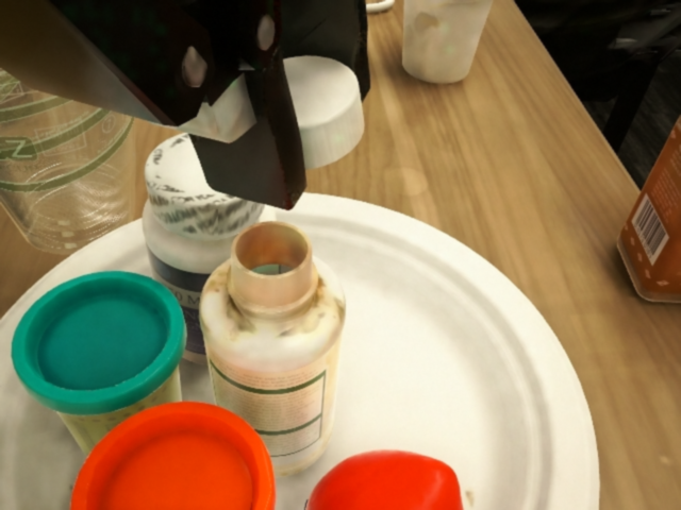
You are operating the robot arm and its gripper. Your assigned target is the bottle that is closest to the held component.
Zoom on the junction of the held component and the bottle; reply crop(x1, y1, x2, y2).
crop(120, 50, 420, 350)
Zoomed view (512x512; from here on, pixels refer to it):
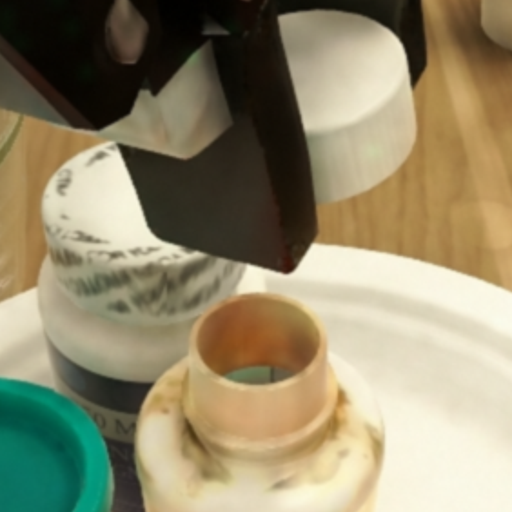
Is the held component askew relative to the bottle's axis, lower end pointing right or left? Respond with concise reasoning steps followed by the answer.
Lower end at (315, 138)
10 mm back along its center line: (303, 76)
If it were straight, that would be at (317, 72)
The difference has a component of 13.4 px left
At about 7.9 px/mm, that's 13.4 / 7.9 = 1.7 mm
Its top leans asin(1.7 / 10) = 10° that way, so its lower end points right
So: Right
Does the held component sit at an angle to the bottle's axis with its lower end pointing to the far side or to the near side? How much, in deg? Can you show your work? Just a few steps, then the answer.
Lower end at (315, 138)
10 mm back along its center line: (303, 76)
If it were straight, that would be at (317, 72)
The difference has a component of 2.8 px to the near side
At about 4.23 px/mm, that's 2.8 / 4.23 = 0.7 mm
Its top leans asin(0.7 / 10) = 4° that way, so its lower end points to the far side
So: 4° to the far side
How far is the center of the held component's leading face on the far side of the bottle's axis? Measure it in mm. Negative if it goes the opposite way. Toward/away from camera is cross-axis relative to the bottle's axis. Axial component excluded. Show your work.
Lower end at (315, 138), bottle at (258, 338)
Gap along the axis ≈ 35.6 mm
Pushed straight on, it lands at (310, 329)
Its miss has a component of 9.4 px to the far side
Scale that way ≈ 4.51 px/mm
Offset = 9.4 / 4.51 = 2.1 mm
So: 2.1
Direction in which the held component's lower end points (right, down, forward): [0.11, 0.64, 0.76]
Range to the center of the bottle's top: 17.0 cm
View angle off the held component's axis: 52°
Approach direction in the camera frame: [-0.06, 0.70, 0.71]
